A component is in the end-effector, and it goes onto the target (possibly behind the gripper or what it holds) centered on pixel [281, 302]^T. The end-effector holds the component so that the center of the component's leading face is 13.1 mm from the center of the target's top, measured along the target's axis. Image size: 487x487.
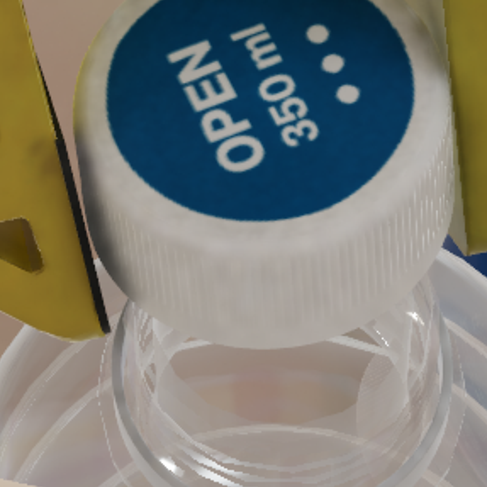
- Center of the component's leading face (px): (268, 190)
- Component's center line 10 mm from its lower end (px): (261, 124)
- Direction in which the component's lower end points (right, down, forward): [0.15, 0.54, 0.82]
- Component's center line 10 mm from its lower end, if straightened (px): (268, 135)
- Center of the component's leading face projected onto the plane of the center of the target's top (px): (267, 258)
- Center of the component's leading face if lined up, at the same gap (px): (282, 236)
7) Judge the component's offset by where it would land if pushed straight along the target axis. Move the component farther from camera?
No
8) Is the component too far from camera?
Yes
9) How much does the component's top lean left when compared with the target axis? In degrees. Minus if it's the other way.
3
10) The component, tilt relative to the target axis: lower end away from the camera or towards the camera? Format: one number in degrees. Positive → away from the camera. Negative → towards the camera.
-6
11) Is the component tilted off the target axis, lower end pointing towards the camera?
Yes
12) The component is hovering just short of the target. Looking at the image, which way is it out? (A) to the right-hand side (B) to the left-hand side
B
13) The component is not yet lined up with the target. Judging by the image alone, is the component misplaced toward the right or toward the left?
Toward the left
